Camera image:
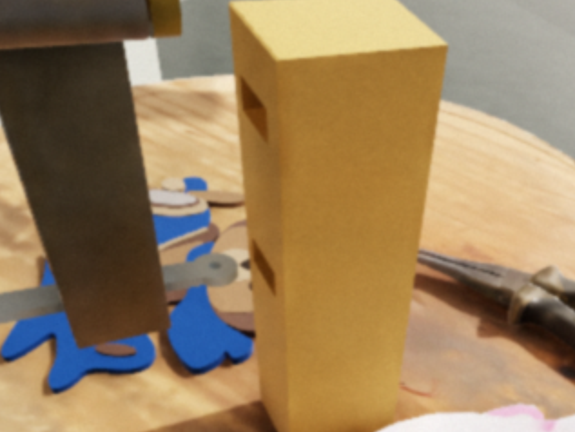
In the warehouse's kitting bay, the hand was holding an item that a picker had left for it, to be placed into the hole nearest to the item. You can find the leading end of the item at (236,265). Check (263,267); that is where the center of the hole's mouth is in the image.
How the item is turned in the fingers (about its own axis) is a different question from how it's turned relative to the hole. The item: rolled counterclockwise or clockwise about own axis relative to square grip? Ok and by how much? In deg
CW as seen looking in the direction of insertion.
counterclockwise, 2.0°
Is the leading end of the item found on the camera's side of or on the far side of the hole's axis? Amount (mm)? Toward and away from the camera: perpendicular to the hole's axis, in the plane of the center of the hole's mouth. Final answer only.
camera's side, 1.0 mm
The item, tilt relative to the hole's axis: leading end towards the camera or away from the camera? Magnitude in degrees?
away, 1.0°
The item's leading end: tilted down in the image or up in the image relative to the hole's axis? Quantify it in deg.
down, 1.1°
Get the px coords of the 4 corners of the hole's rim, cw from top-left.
(252,236), (274,273), (275,298), (254,261)
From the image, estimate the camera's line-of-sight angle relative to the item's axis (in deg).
76.8°
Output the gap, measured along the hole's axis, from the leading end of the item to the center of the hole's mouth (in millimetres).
7.3 mm
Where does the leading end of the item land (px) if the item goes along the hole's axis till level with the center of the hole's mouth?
(263,260)
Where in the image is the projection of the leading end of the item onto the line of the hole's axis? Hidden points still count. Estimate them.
(237,272)
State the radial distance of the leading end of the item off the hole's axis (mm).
2.0 mm
